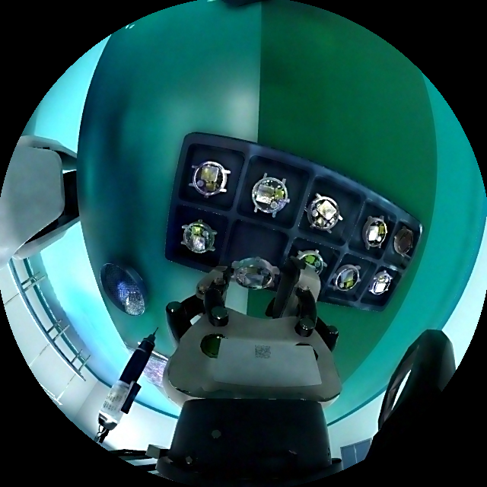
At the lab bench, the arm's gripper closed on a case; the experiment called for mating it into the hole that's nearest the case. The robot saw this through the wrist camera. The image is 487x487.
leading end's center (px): (254, 270)
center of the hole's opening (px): (254, 253)
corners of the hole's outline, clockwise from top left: (234, 218), (290, 234), (271, 283), (221, 269)
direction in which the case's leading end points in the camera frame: [0.09, -0.64, 0.76]
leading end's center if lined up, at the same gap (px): (253, 266)
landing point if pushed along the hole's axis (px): (255, 256)
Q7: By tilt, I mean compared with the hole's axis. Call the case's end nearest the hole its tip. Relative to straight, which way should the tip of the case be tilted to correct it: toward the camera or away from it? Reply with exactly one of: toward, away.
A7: away
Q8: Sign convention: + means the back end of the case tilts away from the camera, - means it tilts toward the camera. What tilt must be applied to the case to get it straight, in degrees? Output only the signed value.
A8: -21
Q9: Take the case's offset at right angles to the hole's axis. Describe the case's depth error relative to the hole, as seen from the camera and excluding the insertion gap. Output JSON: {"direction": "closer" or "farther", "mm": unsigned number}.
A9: {"direction": "farther", "mm": 4.0}
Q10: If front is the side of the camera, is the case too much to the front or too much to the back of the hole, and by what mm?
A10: Too much to the back, 4.0 mm.
